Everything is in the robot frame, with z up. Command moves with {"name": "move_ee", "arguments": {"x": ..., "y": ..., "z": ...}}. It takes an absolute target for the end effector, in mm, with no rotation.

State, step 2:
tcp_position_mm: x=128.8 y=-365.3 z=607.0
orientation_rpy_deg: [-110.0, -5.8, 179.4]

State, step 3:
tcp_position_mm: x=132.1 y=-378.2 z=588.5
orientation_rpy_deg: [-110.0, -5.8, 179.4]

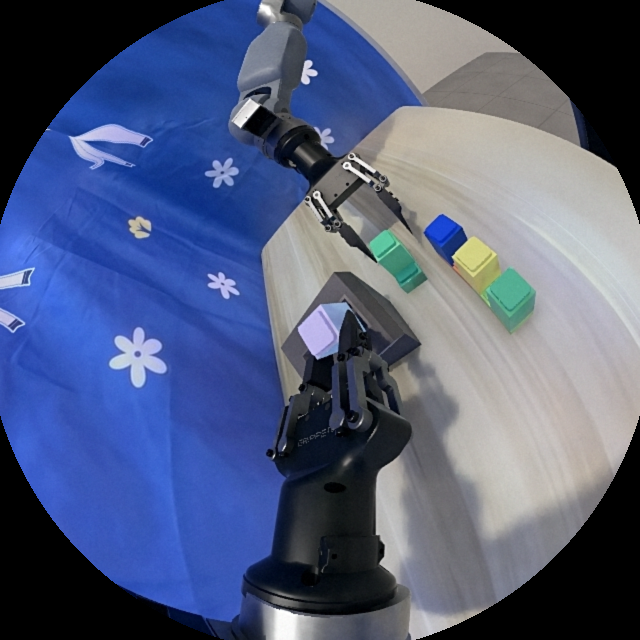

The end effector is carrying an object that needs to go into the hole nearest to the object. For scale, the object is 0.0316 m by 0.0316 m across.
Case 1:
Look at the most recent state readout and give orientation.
[-110.0, -5.8, 179.4]

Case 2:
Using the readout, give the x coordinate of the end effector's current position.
132.1 mm

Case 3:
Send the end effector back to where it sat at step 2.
{"name": "move_ee", "arguments": {"x": 128.8, "y": -365.3, "z": 607.0}}
